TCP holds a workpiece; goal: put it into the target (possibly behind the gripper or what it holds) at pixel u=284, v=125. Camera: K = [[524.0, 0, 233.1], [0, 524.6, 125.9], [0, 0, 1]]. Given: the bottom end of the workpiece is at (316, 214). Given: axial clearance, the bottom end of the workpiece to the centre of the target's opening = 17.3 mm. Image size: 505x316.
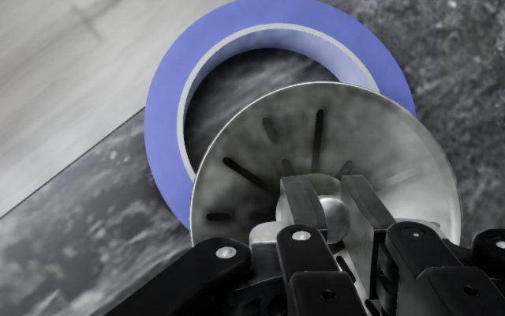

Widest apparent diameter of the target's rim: 203 px
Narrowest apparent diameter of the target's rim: 196 px
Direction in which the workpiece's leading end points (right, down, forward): [-0.05, 0.13, 0.99]
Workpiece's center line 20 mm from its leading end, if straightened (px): (333, 215)
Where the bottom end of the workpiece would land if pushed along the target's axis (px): (304, 214)
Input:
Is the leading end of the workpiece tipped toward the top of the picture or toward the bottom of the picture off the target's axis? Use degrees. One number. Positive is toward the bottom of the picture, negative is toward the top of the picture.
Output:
-1
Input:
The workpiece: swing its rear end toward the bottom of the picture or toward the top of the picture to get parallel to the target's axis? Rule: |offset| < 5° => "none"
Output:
none
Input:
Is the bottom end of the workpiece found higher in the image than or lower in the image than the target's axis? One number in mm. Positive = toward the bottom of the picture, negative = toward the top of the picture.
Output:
+33.0
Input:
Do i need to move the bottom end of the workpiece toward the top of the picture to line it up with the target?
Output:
Yes
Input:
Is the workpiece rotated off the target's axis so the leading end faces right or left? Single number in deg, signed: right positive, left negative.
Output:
+2
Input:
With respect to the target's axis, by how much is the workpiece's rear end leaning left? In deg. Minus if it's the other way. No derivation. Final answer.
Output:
+2
